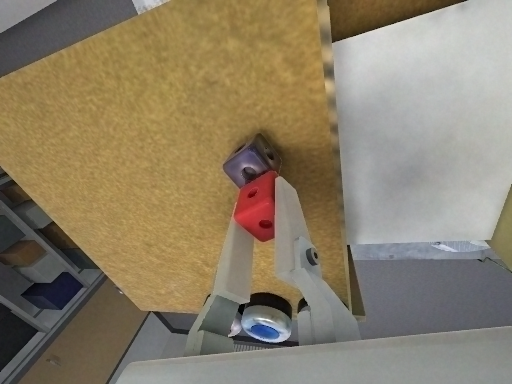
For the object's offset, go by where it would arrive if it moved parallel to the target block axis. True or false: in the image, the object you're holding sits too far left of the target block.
False

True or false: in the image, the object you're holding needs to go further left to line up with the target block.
True

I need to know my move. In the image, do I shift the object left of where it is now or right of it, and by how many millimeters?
Left of it, 20 mm

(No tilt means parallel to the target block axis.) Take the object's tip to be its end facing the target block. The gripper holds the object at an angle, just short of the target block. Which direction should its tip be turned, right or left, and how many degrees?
Right, 7 degrees

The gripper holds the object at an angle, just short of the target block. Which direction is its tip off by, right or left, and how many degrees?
Left, 7 degrees

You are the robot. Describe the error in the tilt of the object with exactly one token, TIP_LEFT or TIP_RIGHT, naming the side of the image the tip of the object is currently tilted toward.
TIP_LEFT

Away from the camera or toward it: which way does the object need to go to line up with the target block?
toward

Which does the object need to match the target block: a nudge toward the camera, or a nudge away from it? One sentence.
It needs a nudge toward the camera.

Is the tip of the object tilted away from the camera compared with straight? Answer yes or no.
no

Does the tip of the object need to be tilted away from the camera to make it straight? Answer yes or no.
yes

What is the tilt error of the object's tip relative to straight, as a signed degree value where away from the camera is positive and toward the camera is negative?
-5°
